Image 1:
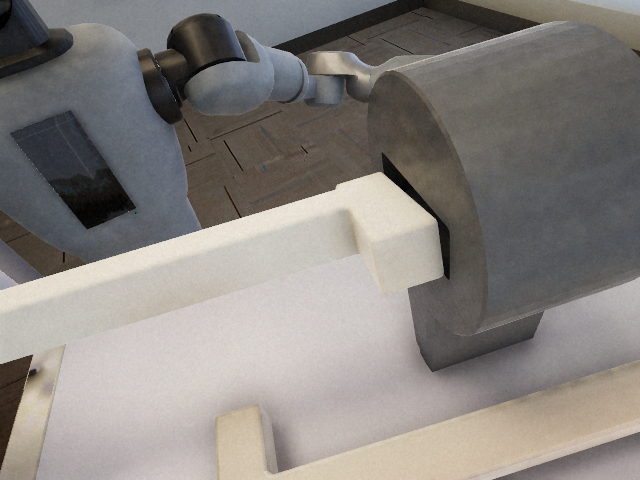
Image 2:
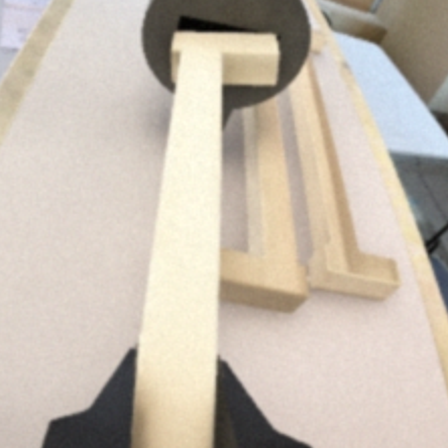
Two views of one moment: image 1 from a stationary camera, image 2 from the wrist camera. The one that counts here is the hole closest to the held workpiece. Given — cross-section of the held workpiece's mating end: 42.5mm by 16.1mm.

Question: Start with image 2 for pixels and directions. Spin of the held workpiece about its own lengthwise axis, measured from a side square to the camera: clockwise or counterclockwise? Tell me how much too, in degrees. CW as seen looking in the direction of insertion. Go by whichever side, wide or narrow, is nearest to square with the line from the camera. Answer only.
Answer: clockwise, 2°
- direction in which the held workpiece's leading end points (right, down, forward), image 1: [0.96, -0.29, 0.03]
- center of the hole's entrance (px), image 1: [411, 208]
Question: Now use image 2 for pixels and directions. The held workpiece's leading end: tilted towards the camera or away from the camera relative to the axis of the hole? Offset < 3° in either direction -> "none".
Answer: none
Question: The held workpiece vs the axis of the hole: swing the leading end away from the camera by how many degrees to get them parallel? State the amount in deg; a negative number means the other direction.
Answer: 0
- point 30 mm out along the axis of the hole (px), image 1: [307, 241]
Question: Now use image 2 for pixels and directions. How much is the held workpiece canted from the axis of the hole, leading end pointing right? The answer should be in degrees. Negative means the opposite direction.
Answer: 1
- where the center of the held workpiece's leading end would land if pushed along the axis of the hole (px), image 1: [411, 215]
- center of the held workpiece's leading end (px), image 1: [409, 216]
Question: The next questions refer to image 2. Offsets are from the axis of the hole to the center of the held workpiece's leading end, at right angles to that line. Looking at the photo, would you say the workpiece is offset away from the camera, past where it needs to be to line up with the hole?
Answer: Yes
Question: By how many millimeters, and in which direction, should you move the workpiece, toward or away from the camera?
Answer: 2.3 mm toward the camera
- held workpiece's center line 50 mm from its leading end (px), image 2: [224, 123]
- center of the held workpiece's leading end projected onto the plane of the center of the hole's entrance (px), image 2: [224, 47]
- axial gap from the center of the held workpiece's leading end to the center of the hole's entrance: 0.7 mm
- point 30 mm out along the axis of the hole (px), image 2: [228, 83]
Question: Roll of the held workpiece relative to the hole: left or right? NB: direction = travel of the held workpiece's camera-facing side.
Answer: left
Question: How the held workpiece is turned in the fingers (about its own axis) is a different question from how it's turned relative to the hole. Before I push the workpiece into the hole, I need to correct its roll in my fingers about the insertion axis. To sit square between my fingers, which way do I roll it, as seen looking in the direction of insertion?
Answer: Clockwise
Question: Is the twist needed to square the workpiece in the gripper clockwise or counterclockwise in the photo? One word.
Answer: clockwise
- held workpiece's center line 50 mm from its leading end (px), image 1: [237, 268]
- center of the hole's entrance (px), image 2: [226, 42]
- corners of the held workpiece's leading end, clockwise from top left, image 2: [174, 30], [276, 33], [273, 65], [175, 63]
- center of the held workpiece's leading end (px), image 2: [224, 48]
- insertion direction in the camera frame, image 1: [0.95, -0.30, 0.05]
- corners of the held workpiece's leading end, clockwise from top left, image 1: [381, 170], [439, 219], [446, 277], [389, 214]
